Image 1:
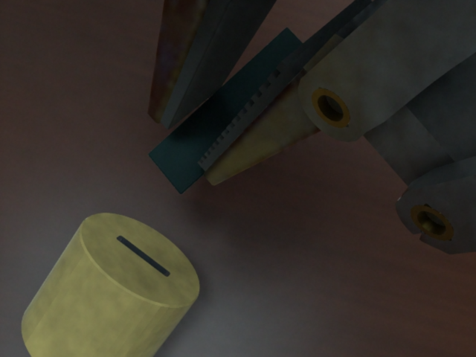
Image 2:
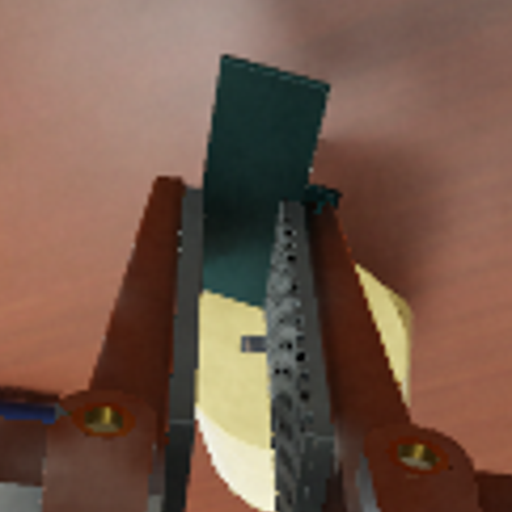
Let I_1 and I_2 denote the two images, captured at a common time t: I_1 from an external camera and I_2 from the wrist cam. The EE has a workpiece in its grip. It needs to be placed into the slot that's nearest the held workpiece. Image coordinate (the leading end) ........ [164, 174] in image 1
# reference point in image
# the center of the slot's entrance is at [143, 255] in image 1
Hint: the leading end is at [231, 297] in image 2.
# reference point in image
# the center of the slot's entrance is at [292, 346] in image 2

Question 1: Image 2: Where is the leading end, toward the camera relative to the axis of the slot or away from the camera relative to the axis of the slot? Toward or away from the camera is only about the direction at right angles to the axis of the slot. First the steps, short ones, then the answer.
Image 2: leading end at [231, 297], slot at [292, 346]
Image 1: leading end at [164, 174], slot at [143, 255]
Let g be the gap along the axis, d the offset away from image 2's camera, and s the offset to the right in image 2
s ≈ -8.7 mm
In image 2 it looks 9.5 mm out along the axis: 0.43 g + 0.9 d + 0.04 s = 9.5
In image 1 it looks 22.0 mm out along the axis: 0.89 g + 0.46 d + 0.07 s = 22.0
Solving: g = 26.2 mm, d = -1.6 mm
So: toward

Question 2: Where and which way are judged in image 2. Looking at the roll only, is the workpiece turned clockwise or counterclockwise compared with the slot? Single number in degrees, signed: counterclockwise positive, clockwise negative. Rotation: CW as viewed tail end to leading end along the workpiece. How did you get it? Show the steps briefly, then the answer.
Across its leading end, its midline runs from [187, 283] to [276, 311]
Matched to the slot, that would run from [185, 290] to [277, 303]
So it's rolled about 11° clockwise
So: -11

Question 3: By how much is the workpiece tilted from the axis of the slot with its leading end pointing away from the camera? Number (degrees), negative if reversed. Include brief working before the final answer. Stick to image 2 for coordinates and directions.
Leading end at [231, 297]
50 mm back along its center line: [272, 88]
If it were straight, that would be at [190, 128]
The difference has a component of 30.2 px away from the camera
At about 5.89 px/mm, that's 30.2 / 5.89 = 5.1 mm
Its tail end leans asin(5.1 / 50) = 6° that way, so its leading end points toward the camera
So: -6

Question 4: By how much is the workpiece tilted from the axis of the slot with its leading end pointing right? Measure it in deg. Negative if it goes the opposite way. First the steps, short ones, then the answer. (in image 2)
Leading end at [231, 297]
50 mm back along its center line: [272, 88]
If it were straight, that would be at [190, 128]
The difference has a component of 88.9 px right
At about 7.35 px/mm, that's 88.9 / 7.35 = 12.1 mm
Its tail end leans asin(12.1 / 50) = 14° that way, so its leading end points left
So: -14

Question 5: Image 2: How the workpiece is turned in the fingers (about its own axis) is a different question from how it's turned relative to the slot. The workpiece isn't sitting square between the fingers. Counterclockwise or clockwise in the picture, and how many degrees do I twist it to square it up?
Counterclockwise, 14°

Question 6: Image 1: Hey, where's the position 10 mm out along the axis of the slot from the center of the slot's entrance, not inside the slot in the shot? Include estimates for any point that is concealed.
[160, 231]

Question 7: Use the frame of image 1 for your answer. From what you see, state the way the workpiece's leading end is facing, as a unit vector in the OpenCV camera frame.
[-0.74, 0.66, 0.09]

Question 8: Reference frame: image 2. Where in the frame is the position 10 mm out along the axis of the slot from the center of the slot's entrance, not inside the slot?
[288, 322]

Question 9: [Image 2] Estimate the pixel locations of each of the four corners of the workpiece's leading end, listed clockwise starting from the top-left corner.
[188, 279], [277, 307], [275, 314], [185, 286]

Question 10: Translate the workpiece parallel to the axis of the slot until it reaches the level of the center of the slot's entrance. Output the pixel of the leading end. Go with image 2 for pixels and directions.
[247, 361]

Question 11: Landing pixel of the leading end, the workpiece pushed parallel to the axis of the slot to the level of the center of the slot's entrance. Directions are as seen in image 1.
[117, 243]
